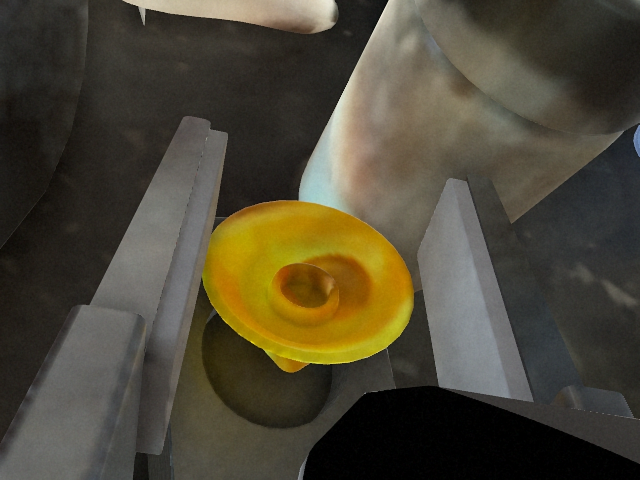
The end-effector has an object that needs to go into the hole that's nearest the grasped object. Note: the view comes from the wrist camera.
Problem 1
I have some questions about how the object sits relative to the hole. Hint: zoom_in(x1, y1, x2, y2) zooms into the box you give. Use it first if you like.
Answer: zoom_in(170, 210, 440, 480)
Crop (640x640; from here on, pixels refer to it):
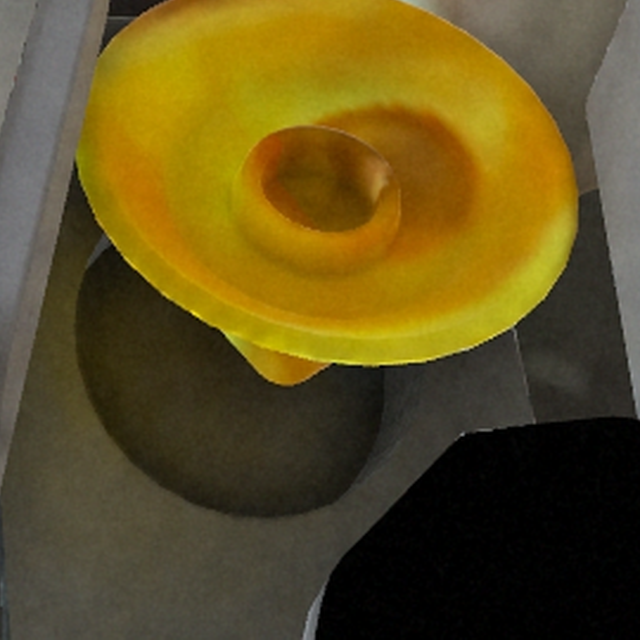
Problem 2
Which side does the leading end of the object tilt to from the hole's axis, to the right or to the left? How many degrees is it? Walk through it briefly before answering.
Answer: Leading end at (289, 289)
10 mm back along its center line: (314, 207)
If it were straight, that would be at (328, 245)
The difference has a component of 11.7 px to the left
At about 12.84 px/mm, that's 11.7 / 12.84 = 0.9 mm
Its upper end leans asin(0.9 / 10) = 5° that way, so its leading end points to the right
Answer: Right, 5°
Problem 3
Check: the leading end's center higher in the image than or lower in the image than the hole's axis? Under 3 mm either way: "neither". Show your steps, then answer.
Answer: Leading end at (289, 289), hole at (256, 332)
Gap along the axis ≈ 4.7 mm
Pushed straight in, it lands at (272, 308)
Its miss has a component of 25.9 px toward the top of the picture
Scale that way ≈ 11.72 px/mm
Offset = 25.9 / 11.72 = 2.2 mm
Answer: neither
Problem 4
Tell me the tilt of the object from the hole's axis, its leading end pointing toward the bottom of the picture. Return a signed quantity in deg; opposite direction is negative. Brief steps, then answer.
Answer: Leading end at (289, 289)
10 mm back along its center line: (314, 207)
If it were straight, that would be at (328, 245)
The difference has a component of 38.6 px toward the top of the picture
At about 12.41 px/mm, that's 38.6 / 12.41 = 3.1 mm
Its upper end leans asin(3.1 / 10) = 18° that way, so its leading end points toward the bottom of the picture
Answer: +18
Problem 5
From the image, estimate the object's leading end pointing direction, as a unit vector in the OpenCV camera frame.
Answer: [-0.22, 0.71, 0.67]
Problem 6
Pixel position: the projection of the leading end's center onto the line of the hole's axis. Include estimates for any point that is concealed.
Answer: (272, 314)
